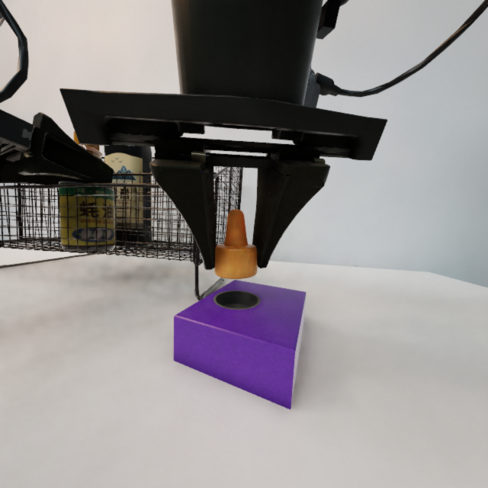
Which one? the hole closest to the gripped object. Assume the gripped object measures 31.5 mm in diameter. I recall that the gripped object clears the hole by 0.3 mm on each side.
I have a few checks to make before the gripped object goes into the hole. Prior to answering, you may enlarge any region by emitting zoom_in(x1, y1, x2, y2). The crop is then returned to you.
zoom_in(140, 170, 310, 340)
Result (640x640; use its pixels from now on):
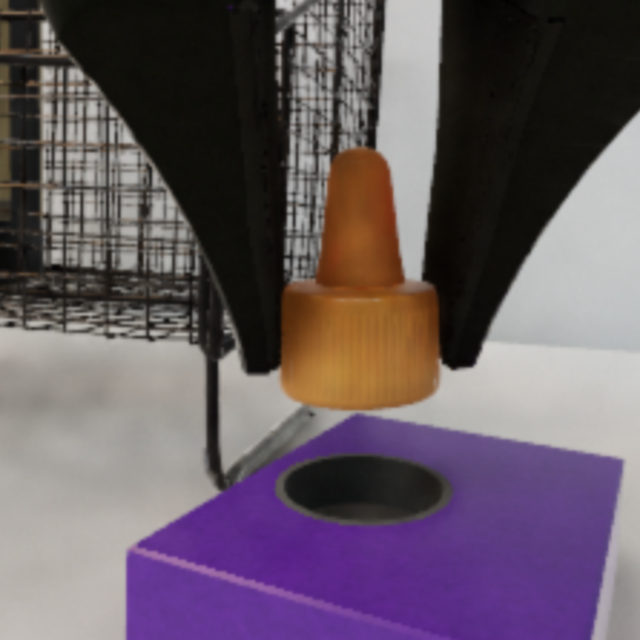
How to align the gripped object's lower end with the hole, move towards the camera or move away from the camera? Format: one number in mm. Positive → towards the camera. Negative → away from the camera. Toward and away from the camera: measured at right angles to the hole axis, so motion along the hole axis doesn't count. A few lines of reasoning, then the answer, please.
Bottom at (360, 385), hole at (364, 484)
Gap along the axis ≈ 20.9 mm
Pushed straight in, it lands at (356, 487)
Its miss has a component of 3.5 px towards the camera
Scale that way ≈ 2.01 px/mm
Offset = 3.5 / 2.01 = 1.7 mm
So: -1.7
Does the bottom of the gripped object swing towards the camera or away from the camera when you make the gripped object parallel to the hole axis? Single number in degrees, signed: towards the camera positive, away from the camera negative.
2
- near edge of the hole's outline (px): (363, 520)
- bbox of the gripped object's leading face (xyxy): [280, 364, 440, 411]
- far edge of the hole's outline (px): (364, 456)
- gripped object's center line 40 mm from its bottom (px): (359, 179)
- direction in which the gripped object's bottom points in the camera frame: [0.00, 0.99, 0.13]
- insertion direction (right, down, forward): [-0.05, 0.99, 0.09]
